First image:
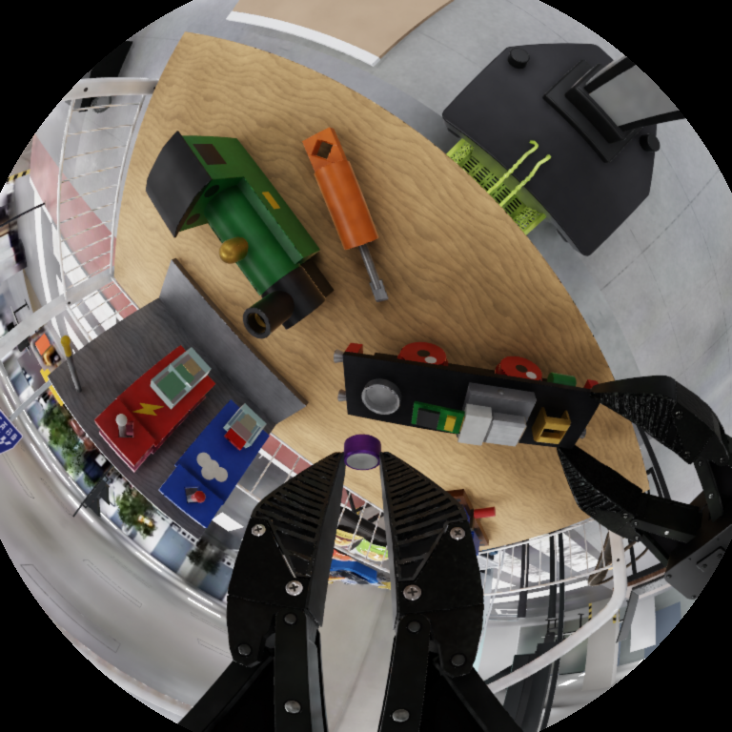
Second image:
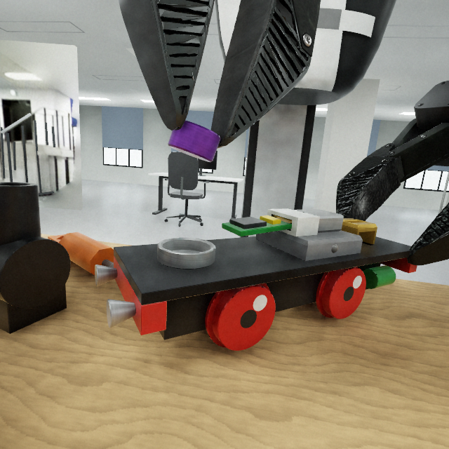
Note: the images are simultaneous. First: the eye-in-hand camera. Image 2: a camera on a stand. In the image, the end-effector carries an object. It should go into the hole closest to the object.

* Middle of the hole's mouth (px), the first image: [380, 400]
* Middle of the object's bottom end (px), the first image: [362, 444]
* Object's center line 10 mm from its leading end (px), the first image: [362, 461]
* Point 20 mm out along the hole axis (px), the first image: [370, 424]
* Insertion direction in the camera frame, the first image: [0.29, -0.55, 0.78]
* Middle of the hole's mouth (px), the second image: [187, 244]
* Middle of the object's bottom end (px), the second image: [190, 154]
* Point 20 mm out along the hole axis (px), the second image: [189, 195]
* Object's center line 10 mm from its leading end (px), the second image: [198, 128]
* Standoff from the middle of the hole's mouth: 3.54 cm
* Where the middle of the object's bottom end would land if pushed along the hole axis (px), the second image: [186, 243]
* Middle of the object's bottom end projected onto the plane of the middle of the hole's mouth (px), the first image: [381, 397]
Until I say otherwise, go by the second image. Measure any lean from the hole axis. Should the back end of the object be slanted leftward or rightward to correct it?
It should be slanted leftward.
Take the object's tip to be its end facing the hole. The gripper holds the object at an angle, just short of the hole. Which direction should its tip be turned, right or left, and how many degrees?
Right, 16.5 degrees
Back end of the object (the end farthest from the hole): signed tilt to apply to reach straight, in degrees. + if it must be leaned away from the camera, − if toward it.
-2.6°
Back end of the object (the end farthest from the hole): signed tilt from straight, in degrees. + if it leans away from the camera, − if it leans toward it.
2.6°
